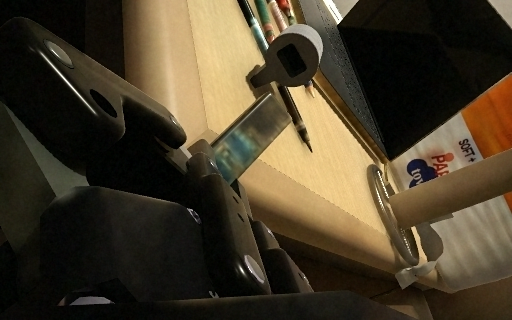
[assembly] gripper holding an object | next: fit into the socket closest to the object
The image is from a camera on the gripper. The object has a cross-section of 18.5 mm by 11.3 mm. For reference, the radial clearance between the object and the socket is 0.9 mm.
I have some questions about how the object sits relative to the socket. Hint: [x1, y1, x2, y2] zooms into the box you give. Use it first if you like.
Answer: [160, 30, 350, 220]
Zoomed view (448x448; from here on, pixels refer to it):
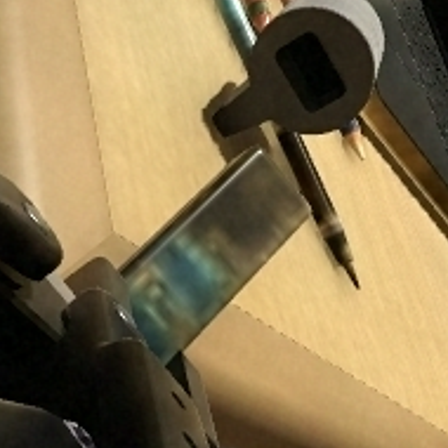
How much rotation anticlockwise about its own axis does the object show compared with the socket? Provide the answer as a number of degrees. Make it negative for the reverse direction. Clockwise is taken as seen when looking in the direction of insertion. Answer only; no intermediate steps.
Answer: 9
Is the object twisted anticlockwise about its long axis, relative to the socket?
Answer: Yes
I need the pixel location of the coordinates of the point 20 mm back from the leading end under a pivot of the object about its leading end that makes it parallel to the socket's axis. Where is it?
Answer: [258, 217]
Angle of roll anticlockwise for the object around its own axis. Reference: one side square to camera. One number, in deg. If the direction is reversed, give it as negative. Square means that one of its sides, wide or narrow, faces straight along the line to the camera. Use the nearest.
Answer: -9
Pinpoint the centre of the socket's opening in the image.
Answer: [310, 73]
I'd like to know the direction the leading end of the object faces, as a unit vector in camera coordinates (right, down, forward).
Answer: [0.60, -0.64, 0.48]
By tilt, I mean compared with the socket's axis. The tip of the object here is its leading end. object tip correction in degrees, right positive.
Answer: -26
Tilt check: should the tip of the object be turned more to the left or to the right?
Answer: left
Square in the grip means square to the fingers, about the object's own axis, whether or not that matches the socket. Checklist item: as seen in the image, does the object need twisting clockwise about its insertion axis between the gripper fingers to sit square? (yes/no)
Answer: Yes
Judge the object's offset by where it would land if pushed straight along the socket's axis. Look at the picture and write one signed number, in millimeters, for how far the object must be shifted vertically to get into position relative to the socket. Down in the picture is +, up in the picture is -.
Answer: -5.4 mm
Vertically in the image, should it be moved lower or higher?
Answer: Higher
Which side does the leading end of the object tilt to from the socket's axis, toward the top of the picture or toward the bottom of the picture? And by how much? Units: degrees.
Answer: 21° up
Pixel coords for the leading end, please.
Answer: [275, 183]
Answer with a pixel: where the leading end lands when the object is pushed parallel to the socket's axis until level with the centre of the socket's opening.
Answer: [320, 92]
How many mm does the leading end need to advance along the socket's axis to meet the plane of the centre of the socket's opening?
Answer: Hard to tell when looking along the axis: roughly 70 to 97 mm. A look from the side would settle it.
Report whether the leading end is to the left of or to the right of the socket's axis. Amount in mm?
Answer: 3.2 mm right
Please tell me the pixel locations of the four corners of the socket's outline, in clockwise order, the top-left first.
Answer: [271, 53], [312, 28], [348, 92], [308, 115]
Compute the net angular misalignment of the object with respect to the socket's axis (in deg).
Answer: 34
